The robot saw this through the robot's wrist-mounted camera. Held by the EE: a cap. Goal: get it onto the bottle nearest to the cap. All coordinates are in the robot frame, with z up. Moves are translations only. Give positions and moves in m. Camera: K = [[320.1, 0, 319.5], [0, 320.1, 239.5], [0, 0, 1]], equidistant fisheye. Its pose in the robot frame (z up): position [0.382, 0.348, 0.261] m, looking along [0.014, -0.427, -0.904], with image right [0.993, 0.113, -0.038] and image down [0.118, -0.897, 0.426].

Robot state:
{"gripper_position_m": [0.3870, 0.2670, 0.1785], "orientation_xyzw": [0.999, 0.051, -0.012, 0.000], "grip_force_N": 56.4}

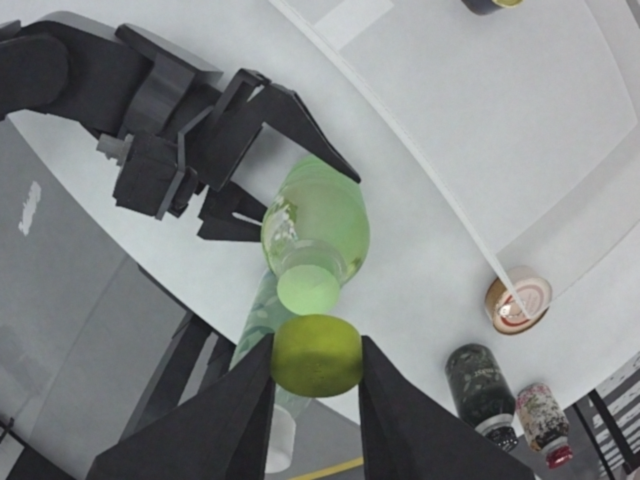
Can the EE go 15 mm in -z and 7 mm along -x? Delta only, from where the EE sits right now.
[-0.0070, 0.0000, -0.0150]
